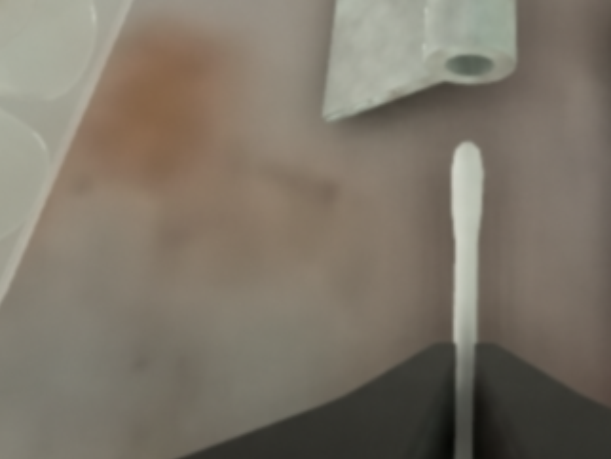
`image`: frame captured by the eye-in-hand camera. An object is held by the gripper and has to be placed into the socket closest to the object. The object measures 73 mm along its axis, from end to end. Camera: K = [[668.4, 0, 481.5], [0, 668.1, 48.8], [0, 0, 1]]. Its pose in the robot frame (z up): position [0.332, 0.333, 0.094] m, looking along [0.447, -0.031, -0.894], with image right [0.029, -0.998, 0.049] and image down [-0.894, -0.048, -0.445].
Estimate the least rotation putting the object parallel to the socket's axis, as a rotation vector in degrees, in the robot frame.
[0, 8, -1]
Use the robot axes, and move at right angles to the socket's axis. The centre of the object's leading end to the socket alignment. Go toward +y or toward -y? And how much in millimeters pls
0 mm
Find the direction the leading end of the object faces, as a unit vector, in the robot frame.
[0.99, 0.03, 0.13]
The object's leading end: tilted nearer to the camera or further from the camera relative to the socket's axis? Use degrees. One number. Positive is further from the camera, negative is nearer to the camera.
-8
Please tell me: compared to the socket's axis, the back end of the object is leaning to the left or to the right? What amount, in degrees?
0°
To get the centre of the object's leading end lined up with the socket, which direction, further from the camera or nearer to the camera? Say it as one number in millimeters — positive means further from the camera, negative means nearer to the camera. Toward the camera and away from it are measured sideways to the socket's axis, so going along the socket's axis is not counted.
-3
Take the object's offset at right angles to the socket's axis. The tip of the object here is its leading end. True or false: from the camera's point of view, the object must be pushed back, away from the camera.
False
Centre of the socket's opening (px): [469, 65]
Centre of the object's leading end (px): [467, 142]
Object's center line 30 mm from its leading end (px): [464, 388]
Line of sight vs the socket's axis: 65°
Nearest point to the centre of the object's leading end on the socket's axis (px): [468, 134]
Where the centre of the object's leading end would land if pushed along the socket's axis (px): [469, 75]
